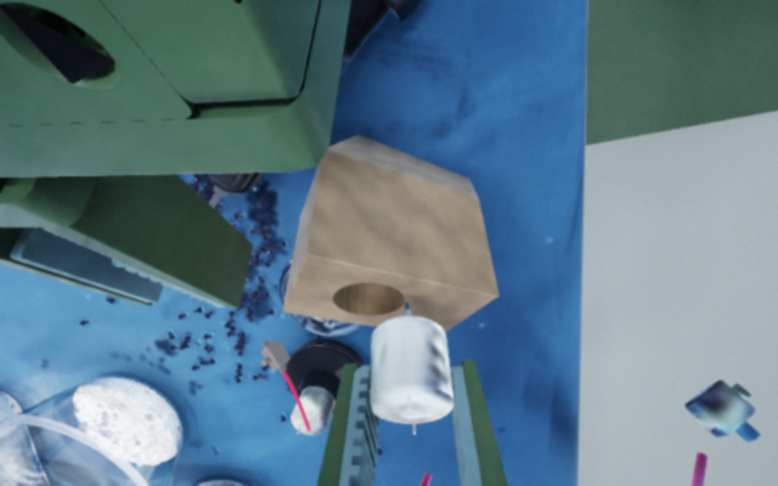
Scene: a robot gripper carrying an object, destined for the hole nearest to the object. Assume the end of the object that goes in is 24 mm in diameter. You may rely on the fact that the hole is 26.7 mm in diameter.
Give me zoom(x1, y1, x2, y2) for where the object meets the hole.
zoom(220, 166, 540, 486)
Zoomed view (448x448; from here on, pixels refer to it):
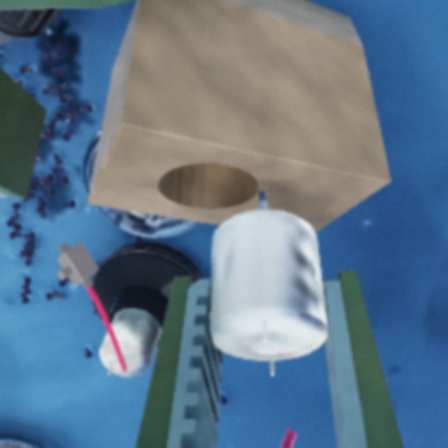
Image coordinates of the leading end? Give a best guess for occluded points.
(262, 192)
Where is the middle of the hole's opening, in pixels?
(208, 188)
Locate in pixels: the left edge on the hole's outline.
(158, 188)
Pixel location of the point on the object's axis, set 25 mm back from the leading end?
(266, 286)
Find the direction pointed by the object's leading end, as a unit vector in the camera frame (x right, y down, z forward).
[0.01, -0.69, 0.73]
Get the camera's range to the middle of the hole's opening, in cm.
13.1 cm
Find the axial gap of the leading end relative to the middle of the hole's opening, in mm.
3.8
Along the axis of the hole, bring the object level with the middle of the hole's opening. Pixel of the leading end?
(261, 178)
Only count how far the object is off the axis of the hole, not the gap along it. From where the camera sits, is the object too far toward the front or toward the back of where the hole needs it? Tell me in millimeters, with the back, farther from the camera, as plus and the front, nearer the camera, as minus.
-5.3 mm
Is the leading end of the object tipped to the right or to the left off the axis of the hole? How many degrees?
1° right
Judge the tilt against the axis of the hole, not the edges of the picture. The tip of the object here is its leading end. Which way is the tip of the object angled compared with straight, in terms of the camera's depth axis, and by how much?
Away from the camera, 11°
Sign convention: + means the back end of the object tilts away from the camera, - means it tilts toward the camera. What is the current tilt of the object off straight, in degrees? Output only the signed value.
-11
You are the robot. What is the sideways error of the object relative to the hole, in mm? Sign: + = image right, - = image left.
+13.9 mm
